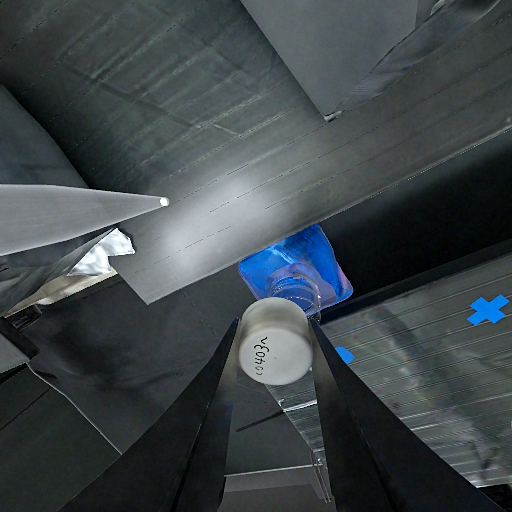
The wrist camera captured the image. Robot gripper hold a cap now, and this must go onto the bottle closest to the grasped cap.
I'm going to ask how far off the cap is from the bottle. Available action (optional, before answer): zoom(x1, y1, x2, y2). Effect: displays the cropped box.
zoom(170, 230, 330, 390)
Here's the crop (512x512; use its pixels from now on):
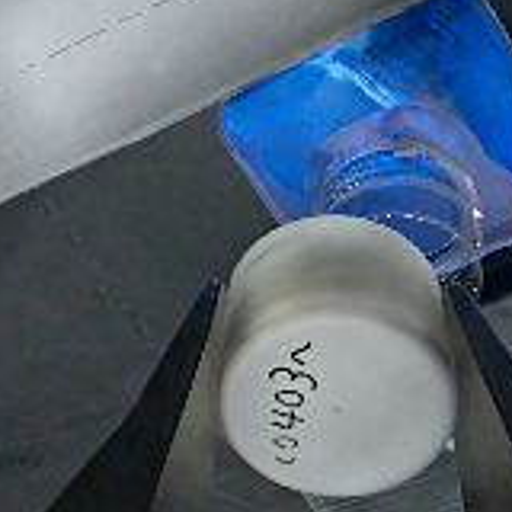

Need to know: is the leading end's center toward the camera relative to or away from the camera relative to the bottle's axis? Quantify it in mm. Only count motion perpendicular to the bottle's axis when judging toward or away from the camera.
Away, 0.3 mm

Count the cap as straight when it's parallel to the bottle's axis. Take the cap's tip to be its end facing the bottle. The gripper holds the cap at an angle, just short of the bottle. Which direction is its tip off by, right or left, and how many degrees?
Left, 3 degrees

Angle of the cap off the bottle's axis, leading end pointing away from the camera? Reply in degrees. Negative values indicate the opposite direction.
2
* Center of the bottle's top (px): [395, 285]
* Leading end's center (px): [333, 307]
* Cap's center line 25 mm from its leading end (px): [337, 407]
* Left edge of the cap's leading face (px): [227, 308]
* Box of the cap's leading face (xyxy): [227, 214, 442, 392]
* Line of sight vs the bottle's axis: 37°
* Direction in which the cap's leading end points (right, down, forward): [0.05, -0.35, 0.94]
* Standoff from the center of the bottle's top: 6.9 mm
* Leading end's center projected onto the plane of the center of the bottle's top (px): [334, 285]
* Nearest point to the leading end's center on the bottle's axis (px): [396, 308]
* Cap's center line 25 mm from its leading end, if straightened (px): [327, 410]
